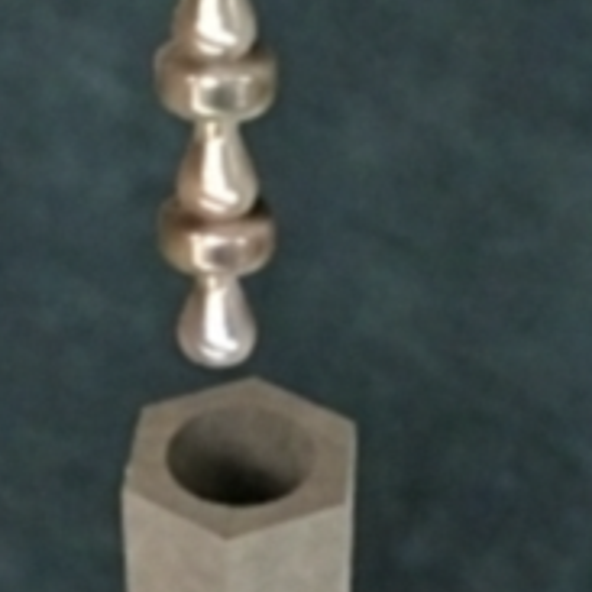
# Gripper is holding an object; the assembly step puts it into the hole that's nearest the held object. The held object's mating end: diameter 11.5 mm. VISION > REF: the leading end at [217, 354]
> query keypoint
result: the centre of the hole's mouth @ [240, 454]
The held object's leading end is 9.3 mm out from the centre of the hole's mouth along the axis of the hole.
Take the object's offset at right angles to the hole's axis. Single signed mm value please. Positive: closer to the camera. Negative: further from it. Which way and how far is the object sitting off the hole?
-4.9

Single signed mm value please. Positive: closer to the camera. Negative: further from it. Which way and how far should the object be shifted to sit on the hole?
4.9
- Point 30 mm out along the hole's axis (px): [238, 210]

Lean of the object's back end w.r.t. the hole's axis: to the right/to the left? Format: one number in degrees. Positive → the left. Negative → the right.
-1

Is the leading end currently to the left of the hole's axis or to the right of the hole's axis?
Left
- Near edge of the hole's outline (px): [241, 507]
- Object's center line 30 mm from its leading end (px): [217, 74]
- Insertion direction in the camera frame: [0.02, 0.76, 0.65]
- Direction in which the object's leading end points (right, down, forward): [0.00, 0.84, 0.54]
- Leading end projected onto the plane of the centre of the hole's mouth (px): [218, 424]

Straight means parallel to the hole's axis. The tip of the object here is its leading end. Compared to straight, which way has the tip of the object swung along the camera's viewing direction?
Toward the camera
